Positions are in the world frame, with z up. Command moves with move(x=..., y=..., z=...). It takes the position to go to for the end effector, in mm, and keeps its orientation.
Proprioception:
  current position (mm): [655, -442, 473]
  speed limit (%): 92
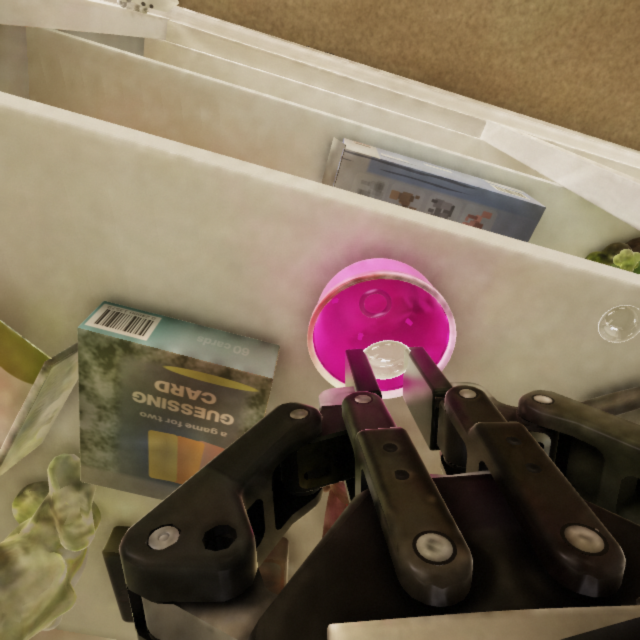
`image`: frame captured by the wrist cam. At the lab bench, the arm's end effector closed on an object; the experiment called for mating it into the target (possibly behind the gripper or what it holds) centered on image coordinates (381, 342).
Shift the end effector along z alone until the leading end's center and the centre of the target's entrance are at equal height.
move(x=655, y=-442, z=465)
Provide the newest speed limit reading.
92%
